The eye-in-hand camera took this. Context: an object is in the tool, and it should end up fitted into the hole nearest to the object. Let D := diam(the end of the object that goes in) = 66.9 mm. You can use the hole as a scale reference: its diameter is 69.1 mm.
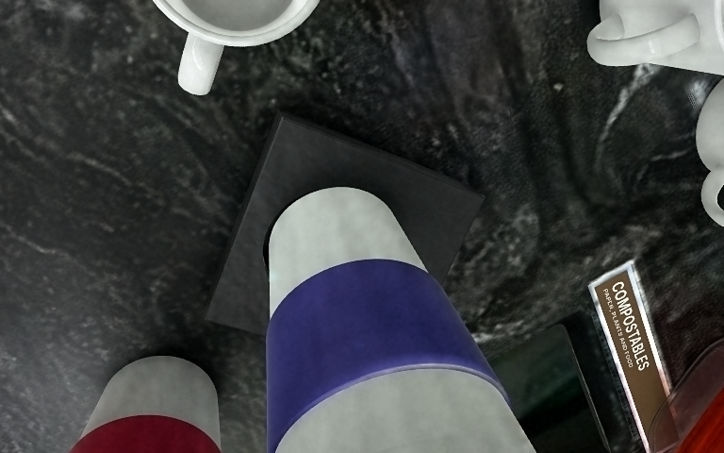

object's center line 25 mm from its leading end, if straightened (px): (341, 257)
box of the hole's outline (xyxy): [262, 189, 391, 309]
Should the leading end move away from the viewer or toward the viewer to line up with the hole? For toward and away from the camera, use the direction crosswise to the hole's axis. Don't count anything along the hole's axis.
away
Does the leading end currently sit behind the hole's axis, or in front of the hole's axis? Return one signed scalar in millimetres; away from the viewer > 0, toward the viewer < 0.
-10
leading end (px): (333, 238)
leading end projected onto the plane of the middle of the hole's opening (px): (330, 232)
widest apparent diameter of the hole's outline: 130 px
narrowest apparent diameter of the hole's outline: 118 px
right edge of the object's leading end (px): (392, 217)
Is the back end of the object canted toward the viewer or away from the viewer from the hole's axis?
away
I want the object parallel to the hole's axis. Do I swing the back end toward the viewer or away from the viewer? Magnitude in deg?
16° toward
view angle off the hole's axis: 24°
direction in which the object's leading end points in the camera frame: [-0.21, -0.59, 0.78]
